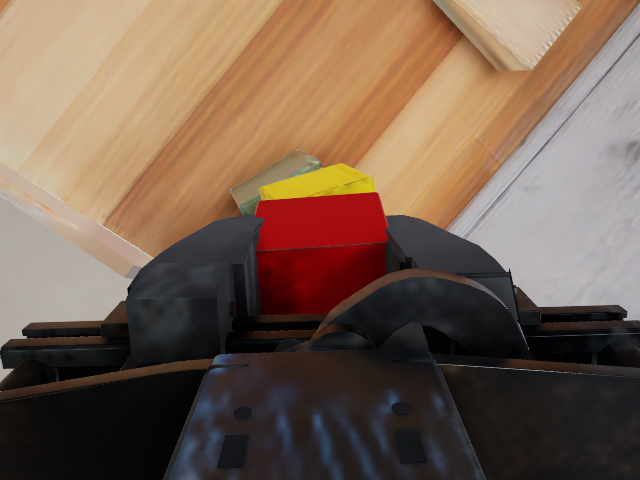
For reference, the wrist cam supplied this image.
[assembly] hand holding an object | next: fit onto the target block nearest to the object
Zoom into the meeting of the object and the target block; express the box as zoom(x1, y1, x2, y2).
zoom(130, 100, 460, 430)
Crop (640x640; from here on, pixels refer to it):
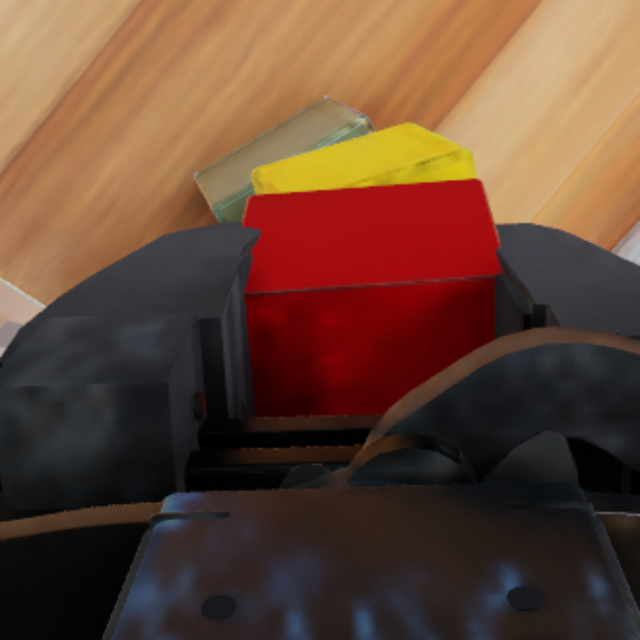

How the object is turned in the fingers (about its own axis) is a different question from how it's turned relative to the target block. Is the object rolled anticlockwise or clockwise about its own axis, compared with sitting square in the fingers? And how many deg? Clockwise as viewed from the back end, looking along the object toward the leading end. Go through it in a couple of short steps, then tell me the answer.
Across its leading end, its midline runs from [260, 294] to [485, 277]
Square in the fingers, that would run from [260, 289] to [485, 282]
So it's rolled about 3° anticlockwise
=> anticlockwise, 3 degrees

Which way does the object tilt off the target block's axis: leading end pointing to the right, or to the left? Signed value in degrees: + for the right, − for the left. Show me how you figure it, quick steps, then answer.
Leading end at [372, 285]
20 mm back along its center line: [374, 362]
If it were straight, that would be at [420, 335]
The difference has a component of 44.0 px to the left
At about 8.46 px/mm, that's 44.0 / 8.46 = 5.2 mm
Its back end leans asin(5.2 / 20) = 15° that way, so its leading end points to the right
=> 15

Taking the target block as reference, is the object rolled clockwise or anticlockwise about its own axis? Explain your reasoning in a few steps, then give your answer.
Across its leading end, its midline runs from [260, 294] to [485, 277]
Matched to the target block, that would run from [263, 307] to [484, 263]
So it's rolled about 8° clockwise
=> clockwise

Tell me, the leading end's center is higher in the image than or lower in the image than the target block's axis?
higher

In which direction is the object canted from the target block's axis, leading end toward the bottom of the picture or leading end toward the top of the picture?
up
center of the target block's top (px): [403, 271]
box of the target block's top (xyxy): [282, 147, 513, 391]
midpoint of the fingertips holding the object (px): [373, 324]
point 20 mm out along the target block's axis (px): [450, 313]
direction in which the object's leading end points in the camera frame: [0.00, -0.42, 0.91]
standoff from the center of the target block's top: 13.3 mm
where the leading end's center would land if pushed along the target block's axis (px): [347, 259]
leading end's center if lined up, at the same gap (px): [433, 297]
